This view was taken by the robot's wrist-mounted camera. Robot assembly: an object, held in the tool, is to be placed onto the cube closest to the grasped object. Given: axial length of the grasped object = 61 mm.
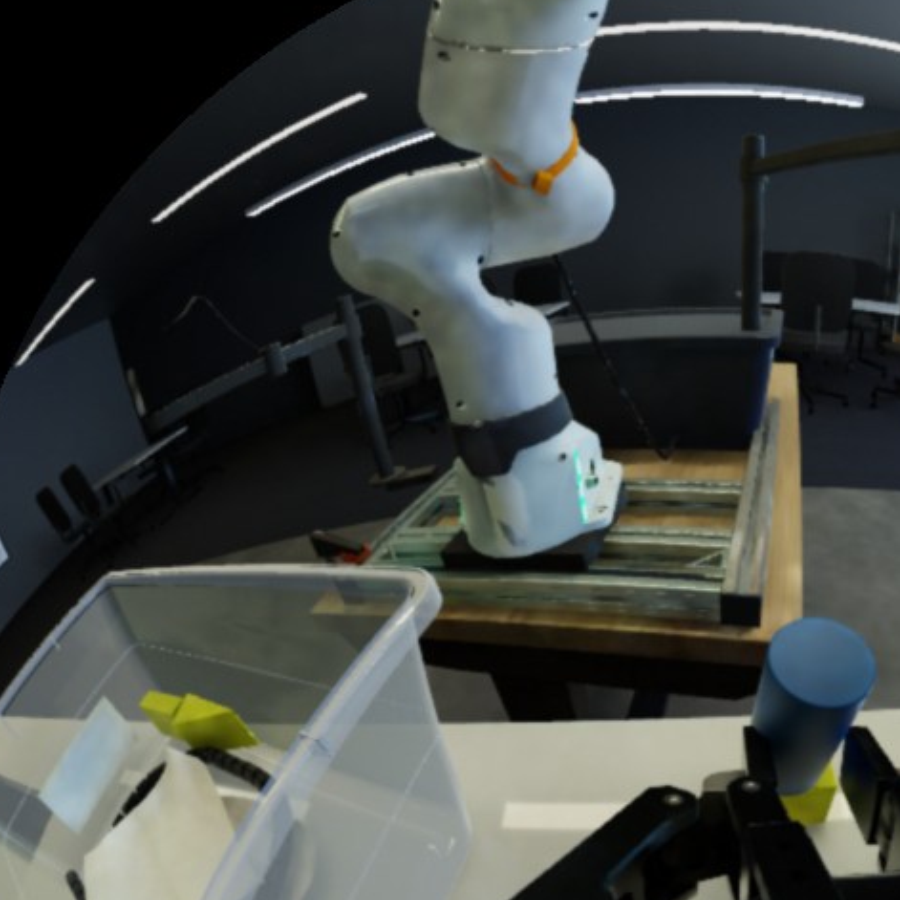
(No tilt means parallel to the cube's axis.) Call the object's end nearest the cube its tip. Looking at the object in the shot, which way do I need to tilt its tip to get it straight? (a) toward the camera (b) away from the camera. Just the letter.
a

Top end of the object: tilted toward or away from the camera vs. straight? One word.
toward

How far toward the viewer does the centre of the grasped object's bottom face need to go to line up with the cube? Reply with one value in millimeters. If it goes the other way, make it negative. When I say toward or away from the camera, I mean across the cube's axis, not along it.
-4.3

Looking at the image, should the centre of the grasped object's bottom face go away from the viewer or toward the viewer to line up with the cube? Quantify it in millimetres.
Away, 4.3 mm

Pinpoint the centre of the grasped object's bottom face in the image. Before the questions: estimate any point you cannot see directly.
(784,758)

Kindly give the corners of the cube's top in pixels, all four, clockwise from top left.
(751,734), (821,727), (839,786), (763,795)

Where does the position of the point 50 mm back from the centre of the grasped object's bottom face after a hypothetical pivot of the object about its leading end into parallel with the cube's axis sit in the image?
(800,657)

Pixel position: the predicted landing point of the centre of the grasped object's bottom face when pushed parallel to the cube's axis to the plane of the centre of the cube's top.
(782,767)
